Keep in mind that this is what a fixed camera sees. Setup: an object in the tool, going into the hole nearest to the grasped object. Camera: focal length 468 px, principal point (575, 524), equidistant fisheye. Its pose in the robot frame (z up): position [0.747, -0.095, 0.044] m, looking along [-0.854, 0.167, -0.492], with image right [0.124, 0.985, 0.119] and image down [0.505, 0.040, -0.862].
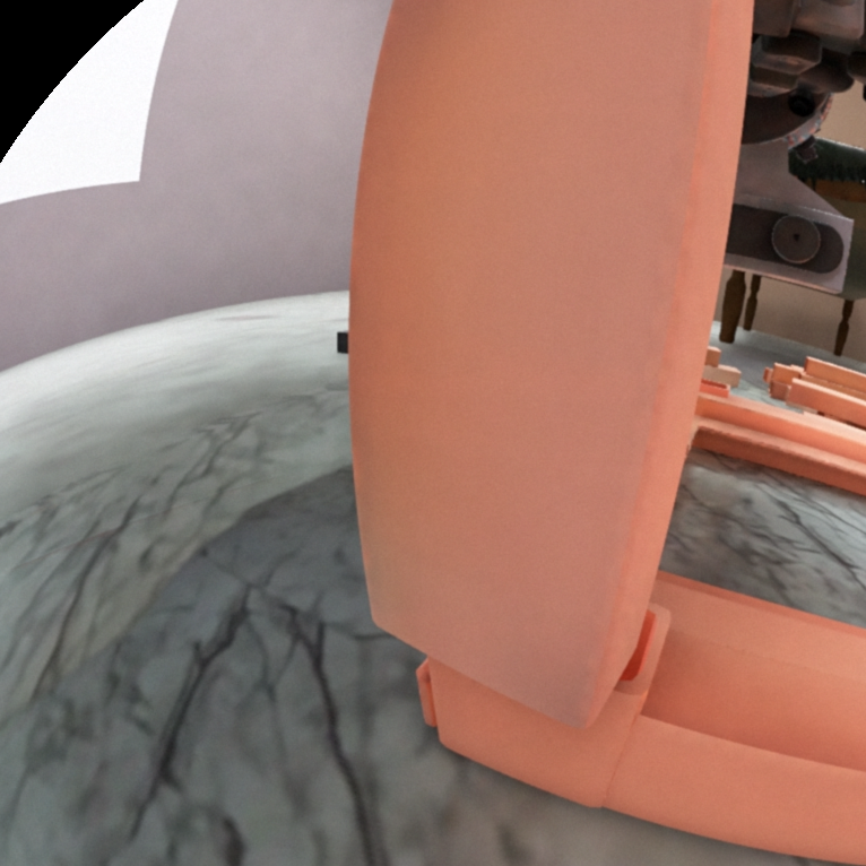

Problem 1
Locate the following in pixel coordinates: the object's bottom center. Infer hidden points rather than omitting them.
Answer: (503, 633)
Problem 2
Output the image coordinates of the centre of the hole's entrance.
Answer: (551, 614)
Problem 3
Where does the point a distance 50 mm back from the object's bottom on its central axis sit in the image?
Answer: (532, 255)
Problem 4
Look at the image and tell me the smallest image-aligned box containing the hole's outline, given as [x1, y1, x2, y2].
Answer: [442, 561, 656, 679]
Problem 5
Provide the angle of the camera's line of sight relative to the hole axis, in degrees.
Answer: 49.2°
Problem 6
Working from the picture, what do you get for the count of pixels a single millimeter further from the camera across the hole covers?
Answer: 3.7
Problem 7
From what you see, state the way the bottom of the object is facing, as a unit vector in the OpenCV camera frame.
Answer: [-0.12, 0.87, 0.48]
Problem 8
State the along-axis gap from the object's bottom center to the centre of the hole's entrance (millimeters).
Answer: 6.7 mm
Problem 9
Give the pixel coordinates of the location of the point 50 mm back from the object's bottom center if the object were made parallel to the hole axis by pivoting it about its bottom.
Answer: (529, 255)
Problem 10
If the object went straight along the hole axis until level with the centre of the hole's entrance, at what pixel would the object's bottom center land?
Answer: (502, 664)
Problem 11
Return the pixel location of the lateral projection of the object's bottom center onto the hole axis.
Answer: (554, 584)
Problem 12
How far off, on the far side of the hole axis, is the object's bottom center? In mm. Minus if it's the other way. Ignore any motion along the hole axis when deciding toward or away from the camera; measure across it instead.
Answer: -12.9
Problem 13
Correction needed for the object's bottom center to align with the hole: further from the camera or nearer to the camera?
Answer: Further
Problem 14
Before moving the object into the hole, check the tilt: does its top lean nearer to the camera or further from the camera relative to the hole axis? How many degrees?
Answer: Further, 0.8°
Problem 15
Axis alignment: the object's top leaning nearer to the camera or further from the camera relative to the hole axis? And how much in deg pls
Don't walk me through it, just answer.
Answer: Further, 0.8°
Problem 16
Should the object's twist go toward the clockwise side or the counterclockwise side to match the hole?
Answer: counterclockwise
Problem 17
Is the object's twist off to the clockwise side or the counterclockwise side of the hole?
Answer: clockwise
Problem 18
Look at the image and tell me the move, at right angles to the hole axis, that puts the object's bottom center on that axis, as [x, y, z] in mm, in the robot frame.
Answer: [-12.0, 8.7, 0.0]
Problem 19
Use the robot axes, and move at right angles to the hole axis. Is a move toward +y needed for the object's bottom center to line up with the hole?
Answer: Yes
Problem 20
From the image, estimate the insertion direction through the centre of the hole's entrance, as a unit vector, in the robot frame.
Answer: [0.00, 0.00, -1.00]
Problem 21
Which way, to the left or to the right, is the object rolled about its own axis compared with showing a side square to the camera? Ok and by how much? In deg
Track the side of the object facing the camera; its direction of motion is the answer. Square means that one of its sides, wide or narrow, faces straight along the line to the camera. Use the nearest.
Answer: Left, 30.7°
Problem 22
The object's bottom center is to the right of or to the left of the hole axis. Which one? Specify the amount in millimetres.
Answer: Left, 7.4 mm
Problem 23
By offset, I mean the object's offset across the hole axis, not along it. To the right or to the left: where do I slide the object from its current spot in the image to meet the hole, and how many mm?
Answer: To the right, 7.4 mm
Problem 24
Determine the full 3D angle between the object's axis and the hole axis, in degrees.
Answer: 0.8°
